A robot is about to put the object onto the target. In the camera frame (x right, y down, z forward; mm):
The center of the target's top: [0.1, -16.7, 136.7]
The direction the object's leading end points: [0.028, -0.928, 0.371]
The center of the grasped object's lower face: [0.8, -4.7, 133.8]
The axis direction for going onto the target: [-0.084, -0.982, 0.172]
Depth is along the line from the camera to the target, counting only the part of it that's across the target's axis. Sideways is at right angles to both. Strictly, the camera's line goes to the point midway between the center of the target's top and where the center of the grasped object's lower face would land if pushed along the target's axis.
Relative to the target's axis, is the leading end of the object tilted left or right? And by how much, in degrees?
6° right
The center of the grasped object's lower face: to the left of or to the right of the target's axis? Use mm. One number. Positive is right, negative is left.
-0.3
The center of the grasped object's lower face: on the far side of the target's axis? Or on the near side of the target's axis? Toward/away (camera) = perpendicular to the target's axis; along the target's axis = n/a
Near side
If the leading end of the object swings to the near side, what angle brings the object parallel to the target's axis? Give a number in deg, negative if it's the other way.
+12
